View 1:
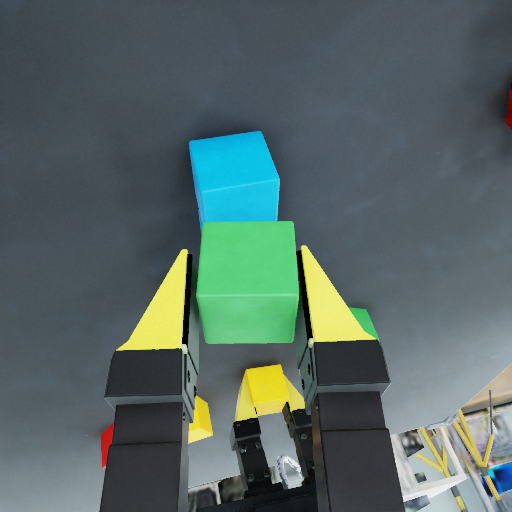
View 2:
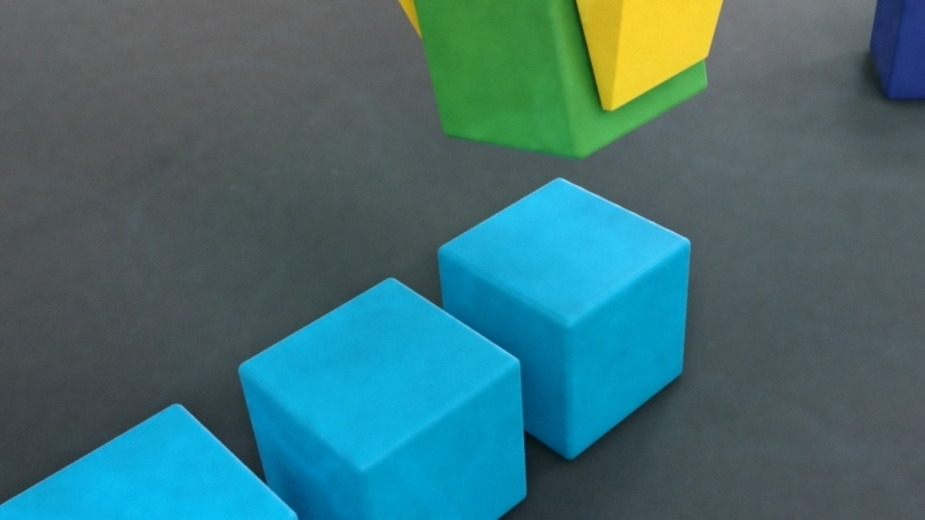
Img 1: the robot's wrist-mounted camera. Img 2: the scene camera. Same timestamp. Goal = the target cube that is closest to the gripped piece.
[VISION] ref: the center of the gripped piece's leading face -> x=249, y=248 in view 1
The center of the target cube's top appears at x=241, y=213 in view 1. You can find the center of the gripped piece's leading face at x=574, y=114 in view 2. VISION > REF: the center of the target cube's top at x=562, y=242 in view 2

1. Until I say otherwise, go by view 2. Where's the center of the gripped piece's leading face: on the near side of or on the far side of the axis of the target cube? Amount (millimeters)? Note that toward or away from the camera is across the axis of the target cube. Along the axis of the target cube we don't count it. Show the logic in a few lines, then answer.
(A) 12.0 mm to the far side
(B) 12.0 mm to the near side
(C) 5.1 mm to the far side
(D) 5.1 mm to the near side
View 2: leading end at x=574, y=114, target cube at x=562, y=242
View 1: leading end at x=249, y=248, target cube at x=241, y=213
Let g be the gap along the axis, d the offset away from view 2's camera, and s the offset to the right in view 2
s ≈ 2.1 mm
In view 2 it looks 20.1 mm out along the axis: 0.81 g + 0.58 d = 20.1
In view 1 it looks 12.5 mm out along the axis: 0.76 g - 0.55 d - 0.36 s = 12.5
Solving: g = 21.1 mm, d = 5.1 mm
Answer: C

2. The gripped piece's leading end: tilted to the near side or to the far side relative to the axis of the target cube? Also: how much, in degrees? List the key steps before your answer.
Leading end at x=574, y=114
10 mm back along its center line: x=563, y=52
If it were straight, that would be at x=573, y=55
The difference has a component of 5.1 px to the far side
At about 2.94 px/mm, that's 5.1 / 2.94 = 1.7 mm
Its tail end leans asin(1.7 / 10) = 10° that way, so its leading end points to the near side
Answer: 10° to the near side

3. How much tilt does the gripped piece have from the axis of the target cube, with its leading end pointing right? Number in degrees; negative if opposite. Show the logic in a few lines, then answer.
Leading end at x=574, y=114
10 mm back along its center line: x=563, y=52
If it were straight, that would be at x=573, y=55
The difference has a component of 10.1 px left
At about 6.64 px/mm, that's 10.1 / 6.64 = 1.5 mm
Its tail end leans asin(1.5 / 10) = 9° that way, so its leading end points right
Answer: 9

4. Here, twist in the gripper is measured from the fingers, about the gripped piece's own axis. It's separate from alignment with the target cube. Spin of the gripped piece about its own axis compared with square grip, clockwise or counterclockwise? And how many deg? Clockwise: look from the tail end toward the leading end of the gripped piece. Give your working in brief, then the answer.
Across its leading end, its midline runs from x=506, y=150 to x=635, y=81
Square in the fingers, that would run from x=505, y=150 to x=636, y=81
So it's rolled about 0°
Answer: 0°

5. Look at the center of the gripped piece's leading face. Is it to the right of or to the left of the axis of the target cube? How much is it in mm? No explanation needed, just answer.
2.1 mm right

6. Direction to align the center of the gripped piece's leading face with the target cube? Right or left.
left
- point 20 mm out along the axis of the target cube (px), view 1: x=253, y=253
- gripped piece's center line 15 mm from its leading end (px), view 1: x=248, y=283
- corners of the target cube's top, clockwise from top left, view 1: x=199, y=192, x=281, y=179, x=277, y=231, x=206, y=244
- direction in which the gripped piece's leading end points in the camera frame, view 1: [-0.01, -0.79, 0.61]
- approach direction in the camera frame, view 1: [-0.23, -0.78, 0.58]
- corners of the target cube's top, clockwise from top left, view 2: x=433, y=247, x=558, y=173, x=694, y=238, x=567, y=326
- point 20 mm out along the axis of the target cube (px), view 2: x=560, y=137
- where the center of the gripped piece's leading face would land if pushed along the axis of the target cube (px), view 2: x=575, y=225
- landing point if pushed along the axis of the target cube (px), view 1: x=236, y=205

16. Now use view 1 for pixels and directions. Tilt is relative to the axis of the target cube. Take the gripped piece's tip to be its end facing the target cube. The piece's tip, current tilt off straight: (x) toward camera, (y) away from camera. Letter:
y

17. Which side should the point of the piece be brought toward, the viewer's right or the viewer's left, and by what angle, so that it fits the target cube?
The viewer's left, 13°
